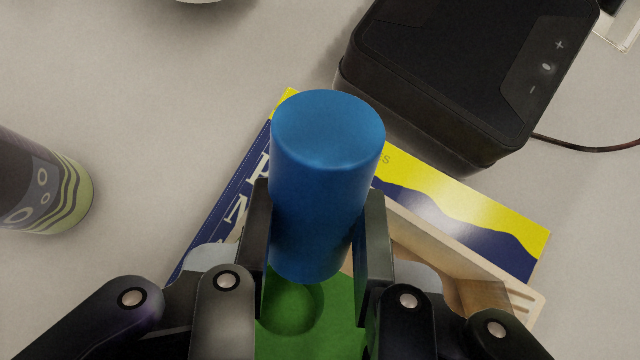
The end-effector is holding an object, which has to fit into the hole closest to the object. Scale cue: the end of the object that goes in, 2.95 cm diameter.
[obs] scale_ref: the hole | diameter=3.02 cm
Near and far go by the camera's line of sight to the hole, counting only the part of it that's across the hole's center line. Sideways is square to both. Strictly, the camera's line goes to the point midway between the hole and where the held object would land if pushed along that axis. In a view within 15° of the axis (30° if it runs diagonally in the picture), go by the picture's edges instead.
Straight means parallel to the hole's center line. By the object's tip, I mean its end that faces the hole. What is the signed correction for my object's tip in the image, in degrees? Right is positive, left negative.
-8°
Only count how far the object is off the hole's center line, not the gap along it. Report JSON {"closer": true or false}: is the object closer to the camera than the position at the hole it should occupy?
{"closer": false}
